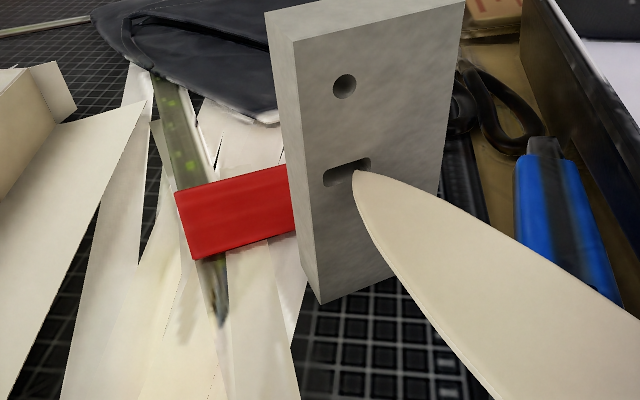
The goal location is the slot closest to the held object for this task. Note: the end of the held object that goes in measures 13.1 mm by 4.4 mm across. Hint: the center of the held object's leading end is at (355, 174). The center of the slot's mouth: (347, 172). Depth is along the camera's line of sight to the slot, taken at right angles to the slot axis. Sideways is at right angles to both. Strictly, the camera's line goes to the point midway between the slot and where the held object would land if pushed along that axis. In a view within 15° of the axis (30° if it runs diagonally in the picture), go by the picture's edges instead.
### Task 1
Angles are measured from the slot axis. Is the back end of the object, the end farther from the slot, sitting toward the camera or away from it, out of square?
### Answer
Toward the camera
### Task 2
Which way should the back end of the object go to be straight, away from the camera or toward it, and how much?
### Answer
Away from the camera, 12 degrees.
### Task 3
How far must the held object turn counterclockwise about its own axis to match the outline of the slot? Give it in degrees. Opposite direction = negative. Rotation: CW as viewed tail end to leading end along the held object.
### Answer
-8
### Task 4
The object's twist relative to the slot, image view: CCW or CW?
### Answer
CCW
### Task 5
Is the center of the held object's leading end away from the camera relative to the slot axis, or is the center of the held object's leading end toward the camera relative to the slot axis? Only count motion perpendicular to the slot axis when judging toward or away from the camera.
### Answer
Away
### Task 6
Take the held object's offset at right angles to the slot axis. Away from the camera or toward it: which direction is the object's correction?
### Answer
Toward the camera.
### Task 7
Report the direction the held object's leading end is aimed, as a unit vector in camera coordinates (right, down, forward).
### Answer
[-0.36, -0.42, 0.84]
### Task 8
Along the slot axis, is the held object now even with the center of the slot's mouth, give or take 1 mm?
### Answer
Yes
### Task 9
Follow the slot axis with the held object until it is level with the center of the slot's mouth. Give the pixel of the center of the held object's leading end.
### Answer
(354, 173)
